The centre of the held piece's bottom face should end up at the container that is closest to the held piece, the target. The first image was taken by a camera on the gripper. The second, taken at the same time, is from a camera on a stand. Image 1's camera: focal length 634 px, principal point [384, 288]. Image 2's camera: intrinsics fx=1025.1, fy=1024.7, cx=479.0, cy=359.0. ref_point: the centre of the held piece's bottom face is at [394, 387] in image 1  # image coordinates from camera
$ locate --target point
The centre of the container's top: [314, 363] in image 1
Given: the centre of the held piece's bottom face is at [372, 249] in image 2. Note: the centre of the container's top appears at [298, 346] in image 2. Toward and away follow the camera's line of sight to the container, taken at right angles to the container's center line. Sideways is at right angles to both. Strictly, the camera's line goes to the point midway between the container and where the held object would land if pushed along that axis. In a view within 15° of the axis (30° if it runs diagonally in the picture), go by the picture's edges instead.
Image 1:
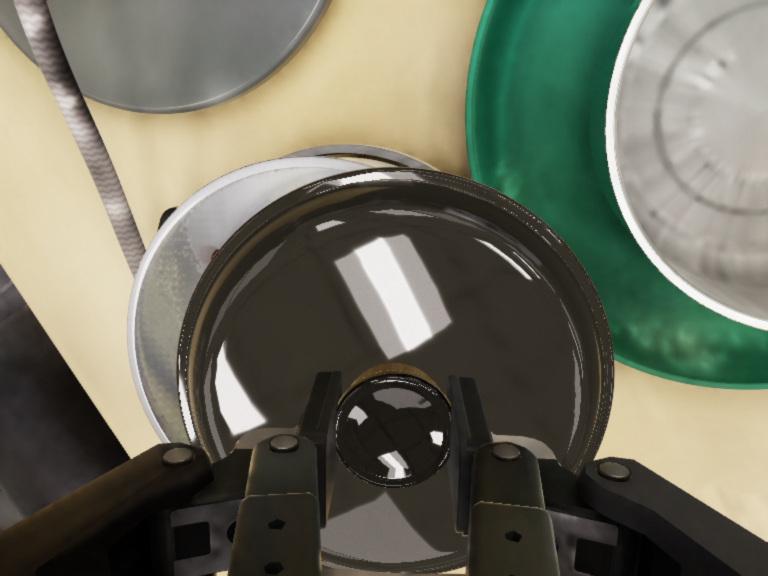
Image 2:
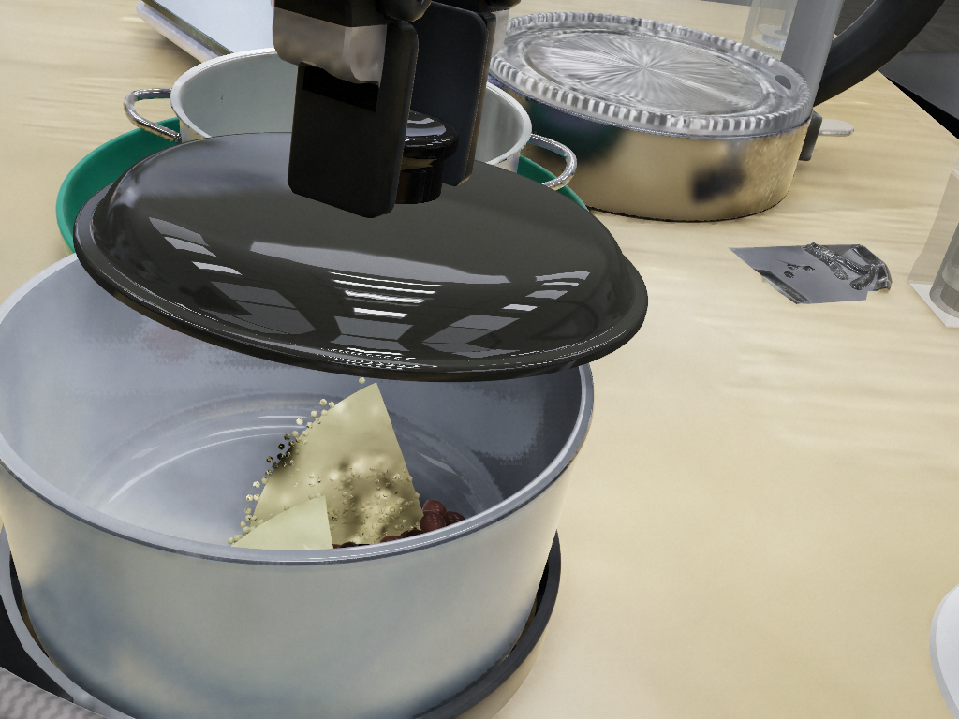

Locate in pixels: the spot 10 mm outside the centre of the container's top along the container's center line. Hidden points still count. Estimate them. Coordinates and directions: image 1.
[306, 375]
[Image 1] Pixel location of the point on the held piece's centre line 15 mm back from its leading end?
[394, 409]
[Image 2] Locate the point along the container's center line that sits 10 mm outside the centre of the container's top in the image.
[300, 304]
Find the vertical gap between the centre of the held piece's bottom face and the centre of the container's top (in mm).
12
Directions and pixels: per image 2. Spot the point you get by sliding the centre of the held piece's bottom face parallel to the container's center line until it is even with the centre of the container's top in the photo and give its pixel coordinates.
[368, 297]
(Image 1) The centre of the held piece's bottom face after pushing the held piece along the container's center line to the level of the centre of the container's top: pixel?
[399, 370]
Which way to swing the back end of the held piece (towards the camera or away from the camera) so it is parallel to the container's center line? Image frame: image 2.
towards
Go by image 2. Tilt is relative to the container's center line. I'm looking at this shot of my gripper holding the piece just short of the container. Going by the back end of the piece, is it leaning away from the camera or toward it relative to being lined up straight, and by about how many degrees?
Away from the camera, 7°
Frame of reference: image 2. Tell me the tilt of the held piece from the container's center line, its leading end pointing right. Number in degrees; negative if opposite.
-3
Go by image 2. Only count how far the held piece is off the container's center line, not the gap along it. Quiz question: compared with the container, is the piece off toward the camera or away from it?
Away from it
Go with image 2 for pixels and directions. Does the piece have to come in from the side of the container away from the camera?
Yes
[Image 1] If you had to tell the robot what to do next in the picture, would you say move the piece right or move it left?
I'd say move it left.
